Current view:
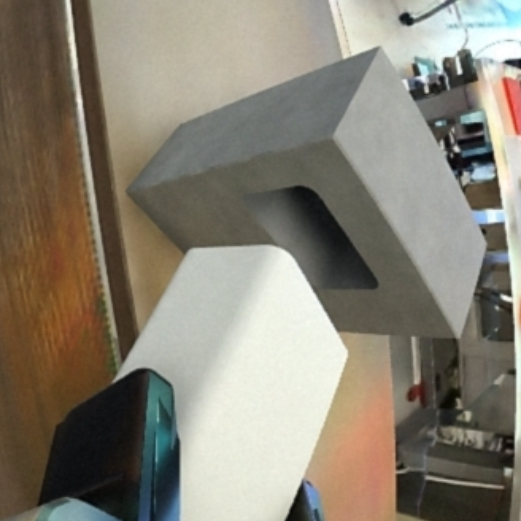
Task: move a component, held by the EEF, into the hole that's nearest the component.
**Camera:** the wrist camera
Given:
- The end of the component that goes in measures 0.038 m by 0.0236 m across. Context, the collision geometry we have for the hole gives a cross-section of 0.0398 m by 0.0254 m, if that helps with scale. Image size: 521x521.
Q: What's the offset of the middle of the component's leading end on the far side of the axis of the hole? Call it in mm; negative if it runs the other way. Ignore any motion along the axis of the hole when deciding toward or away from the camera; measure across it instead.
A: -21.1
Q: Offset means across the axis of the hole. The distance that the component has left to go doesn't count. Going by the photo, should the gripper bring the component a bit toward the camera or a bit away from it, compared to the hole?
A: A bit away from the camera, 21.1 mm.
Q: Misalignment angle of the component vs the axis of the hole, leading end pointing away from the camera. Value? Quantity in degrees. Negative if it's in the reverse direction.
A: 4.1
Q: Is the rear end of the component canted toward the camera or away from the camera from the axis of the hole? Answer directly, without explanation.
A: Toward
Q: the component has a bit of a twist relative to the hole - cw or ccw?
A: cw
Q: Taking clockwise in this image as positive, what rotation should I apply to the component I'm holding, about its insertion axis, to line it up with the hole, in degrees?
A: -9.8°
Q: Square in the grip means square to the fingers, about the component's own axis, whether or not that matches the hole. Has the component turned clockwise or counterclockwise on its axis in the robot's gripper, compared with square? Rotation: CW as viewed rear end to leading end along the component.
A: Clockwise
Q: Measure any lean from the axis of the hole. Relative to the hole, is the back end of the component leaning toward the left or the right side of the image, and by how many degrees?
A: Toward the right side, 5.7 degrees
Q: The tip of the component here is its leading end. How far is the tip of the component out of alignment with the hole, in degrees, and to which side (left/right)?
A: 5.7 degrees, left
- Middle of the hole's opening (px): x=312, y=243
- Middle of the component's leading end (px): x=273, y=305
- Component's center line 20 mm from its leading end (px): x=234, y=392
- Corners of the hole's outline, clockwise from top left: x=237, y=196, x=309, y=182, x=384, y=289, x=314, y=289
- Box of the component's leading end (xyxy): [181, 241, 355, 357]
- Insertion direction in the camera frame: [0.53, -0.71, 0.45]
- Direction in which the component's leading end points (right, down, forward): [0.44, -0.72, 0.54]
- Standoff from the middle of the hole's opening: 30.3 mm
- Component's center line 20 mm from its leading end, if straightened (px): x=224, y=389
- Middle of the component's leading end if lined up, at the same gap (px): x=260, y=338
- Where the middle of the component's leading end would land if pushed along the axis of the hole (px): x=331, y=198
